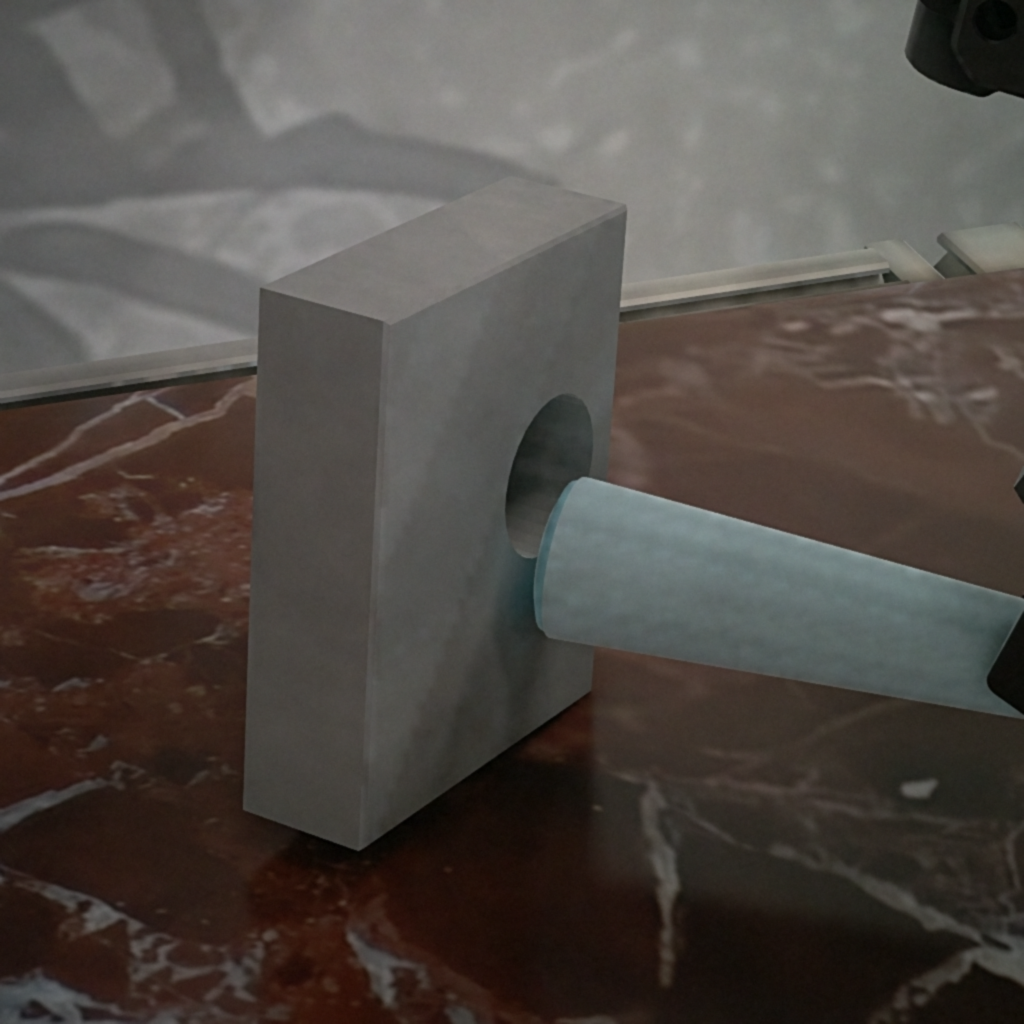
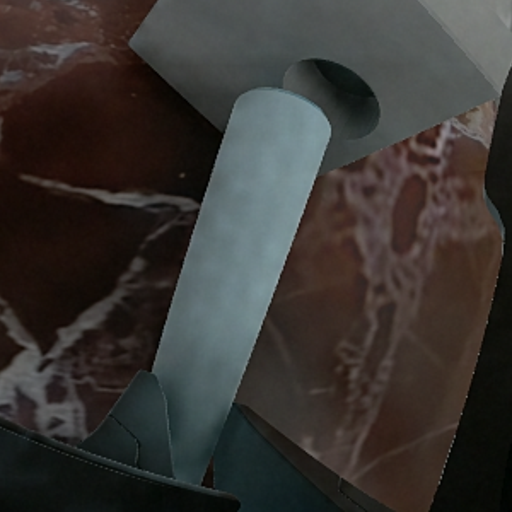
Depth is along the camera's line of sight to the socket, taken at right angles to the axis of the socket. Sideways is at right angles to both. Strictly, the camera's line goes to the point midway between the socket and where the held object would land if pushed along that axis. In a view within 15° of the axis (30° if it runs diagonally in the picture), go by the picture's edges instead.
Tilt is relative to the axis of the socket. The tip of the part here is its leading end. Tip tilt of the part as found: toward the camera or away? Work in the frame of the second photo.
As found, the tip is tilted 7° toward the camera.

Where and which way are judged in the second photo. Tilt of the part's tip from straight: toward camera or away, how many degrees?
Toward, 7°

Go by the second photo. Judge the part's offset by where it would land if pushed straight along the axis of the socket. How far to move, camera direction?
8.9 mm toward the camera.

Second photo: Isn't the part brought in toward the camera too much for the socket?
No

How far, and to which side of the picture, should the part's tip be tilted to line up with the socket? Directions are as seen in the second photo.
12° to the right

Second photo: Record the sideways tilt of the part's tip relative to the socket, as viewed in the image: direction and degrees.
Left, 12°

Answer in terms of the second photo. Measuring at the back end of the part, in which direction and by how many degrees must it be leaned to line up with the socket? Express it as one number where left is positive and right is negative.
+12°

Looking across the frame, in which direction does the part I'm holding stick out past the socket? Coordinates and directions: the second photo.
To the left.

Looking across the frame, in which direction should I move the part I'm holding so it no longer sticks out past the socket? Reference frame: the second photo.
To the right.
